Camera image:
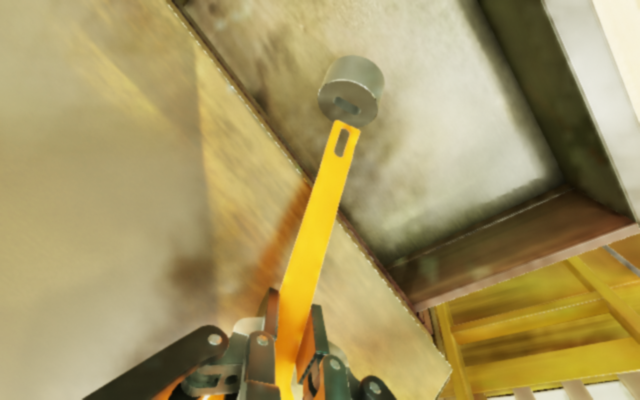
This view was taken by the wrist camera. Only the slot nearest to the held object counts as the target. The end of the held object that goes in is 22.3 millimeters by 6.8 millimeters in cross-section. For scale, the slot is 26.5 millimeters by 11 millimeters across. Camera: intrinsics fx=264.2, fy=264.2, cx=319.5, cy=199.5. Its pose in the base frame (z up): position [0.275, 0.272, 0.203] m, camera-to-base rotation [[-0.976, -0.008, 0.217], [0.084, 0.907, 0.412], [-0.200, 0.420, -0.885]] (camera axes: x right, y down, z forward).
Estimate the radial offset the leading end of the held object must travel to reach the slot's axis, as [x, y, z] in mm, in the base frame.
[10.7, 9.6, -10.1]
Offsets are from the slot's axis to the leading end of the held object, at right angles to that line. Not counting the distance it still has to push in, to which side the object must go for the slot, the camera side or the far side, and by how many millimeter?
To the far side, 16.6 mm.
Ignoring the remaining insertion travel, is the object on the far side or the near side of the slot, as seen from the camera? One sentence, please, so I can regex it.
It is on the near side.
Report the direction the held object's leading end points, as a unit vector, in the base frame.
[-0.17, -0.60, -0.78]
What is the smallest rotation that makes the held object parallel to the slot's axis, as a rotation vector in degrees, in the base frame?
[0, 1, -1]
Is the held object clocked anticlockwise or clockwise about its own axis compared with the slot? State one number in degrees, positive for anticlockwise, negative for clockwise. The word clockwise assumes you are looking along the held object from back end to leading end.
5.5
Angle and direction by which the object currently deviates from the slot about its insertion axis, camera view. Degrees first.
5.5° counterclockwise
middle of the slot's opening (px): (346, 106)
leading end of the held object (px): (347, 125)
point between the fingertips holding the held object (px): (288, 310)
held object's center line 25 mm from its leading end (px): (339, 150)
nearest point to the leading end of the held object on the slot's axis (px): (336, 136)
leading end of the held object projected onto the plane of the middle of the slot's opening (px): (357, 94)
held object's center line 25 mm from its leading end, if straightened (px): (339, 151)
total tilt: 1.0°
